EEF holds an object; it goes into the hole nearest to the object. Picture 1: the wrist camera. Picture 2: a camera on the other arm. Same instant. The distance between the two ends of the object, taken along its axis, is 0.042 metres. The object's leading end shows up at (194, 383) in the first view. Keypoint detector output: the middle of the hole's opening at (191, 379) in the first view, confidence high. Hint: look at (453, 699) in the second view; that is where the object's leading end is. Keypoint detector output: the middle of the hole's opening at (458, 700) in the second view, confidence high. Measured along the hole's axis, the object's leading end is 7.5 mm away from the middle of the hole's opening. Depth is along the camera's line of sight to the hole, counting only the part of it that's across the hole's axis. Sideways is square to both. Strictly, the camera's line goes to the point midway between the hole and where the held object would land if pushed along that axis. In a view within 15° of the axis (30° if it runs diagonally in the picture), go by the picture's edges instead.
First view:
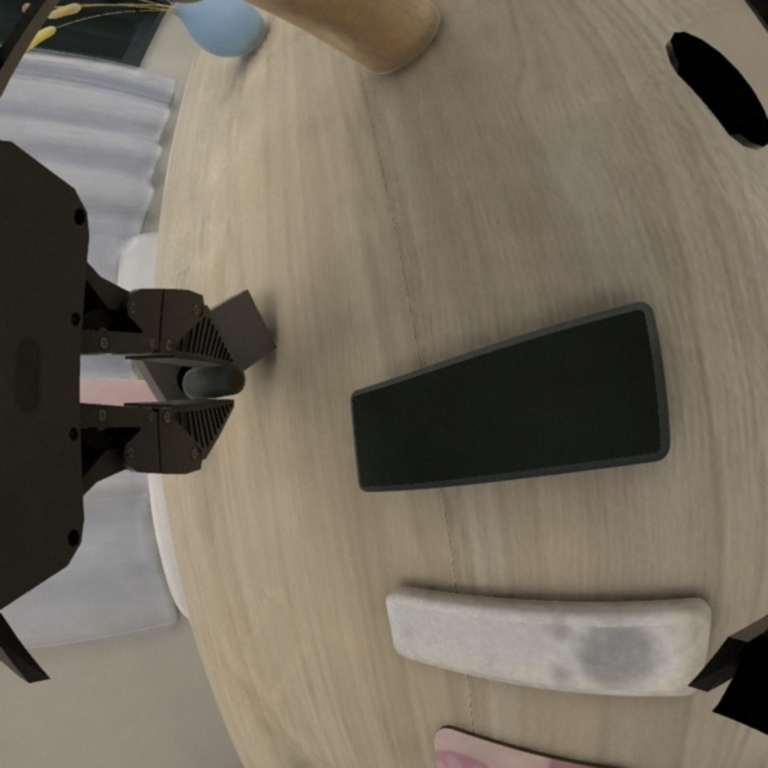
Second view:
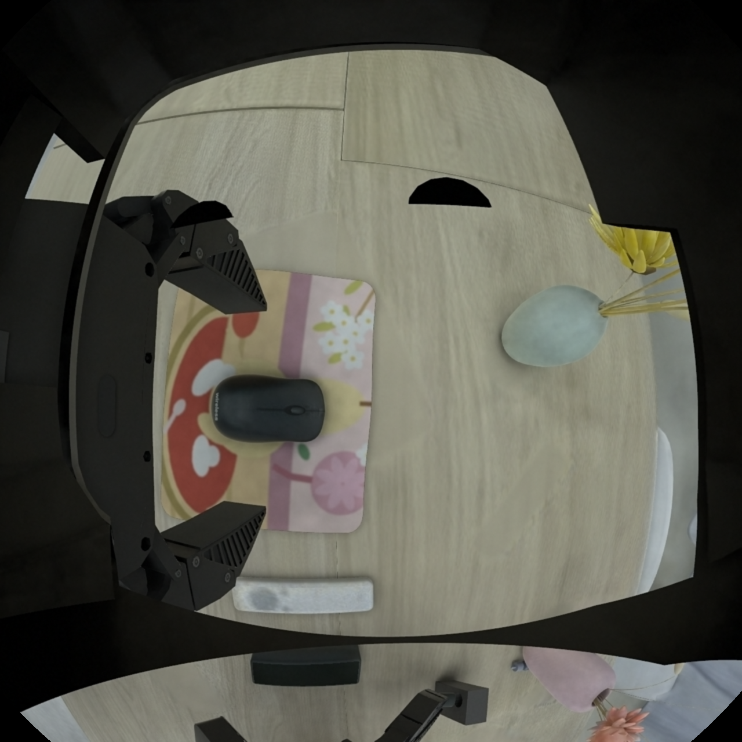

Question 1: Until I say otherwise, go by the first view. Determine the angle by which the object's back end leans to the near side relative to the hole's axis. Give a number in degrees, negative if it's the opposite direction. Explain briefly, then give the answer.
If it were straight, the object would be seen about 19° from end-on
It's seen about 32° from end-on
Its back end leans 32 - 19 = 13° to the far side, so its leading end points to the near side
Final answer: -13
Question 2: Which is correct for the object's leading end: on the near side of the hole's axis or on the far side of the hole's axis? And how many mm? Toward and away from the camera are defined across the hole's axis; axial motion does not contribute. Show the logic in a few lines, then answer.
The first view: leading end at (194, 383), hole at (191, 379)
The second view: leading end at (453, 699), hole at (458, 700)
Let g be the gap along the axis, d the offset away from the first view's camera, and s the offset downward in the first view
s ≈ 2.7 mm
In the first view it looks 1.8 mm out along the axis: 0.31 g + 0.95 d - 0.02 s = 1.8
In the second view it looks 5.4 mm out along the axis: 0.88 g + 0.31 d - 0.36 s = 5.4
Solving: g = 7.4 mm, d = -0.5 mm
Final answer: 0.5 mm to the near side
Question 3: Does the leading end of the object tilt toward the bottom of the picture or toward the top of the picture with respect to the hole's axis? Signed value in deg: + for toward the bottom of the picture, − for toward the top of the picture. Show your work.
Leading end at (194, 383)
30 mm back along its center line: (223, 383)
If it were straight, that would be at (212, 384)
The difference has a component of 0.9 px toward the top of the picture
At about 1.9 px/mm, that's 0.9 / 1.9 = 0.5 mm
Its back end leans asin(0.5 / 30) = 1° that way, so its leading end points toward the bottom of the picture
Final answer: +1
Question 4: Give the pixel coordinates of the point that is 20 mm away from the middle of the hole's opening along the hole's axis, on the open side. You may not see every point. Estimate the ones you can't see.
(202, 379)
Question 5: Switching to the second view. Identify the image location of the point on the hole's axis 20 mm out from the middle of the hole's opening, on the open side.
(442, 701)
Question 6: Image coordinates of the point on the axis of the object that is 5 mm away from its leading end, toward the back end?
(449, 699)
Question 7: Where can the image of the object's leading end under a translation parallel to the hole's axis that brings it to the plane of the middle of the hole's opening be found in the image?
(459, 699)
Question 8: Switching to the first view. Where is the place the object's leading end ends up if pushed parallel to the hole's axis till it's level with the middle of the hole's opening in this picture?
(190, 383)
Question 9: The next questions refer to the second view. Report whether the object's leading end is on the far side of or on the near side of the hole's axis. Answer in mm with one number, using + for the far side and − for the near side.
-2.4
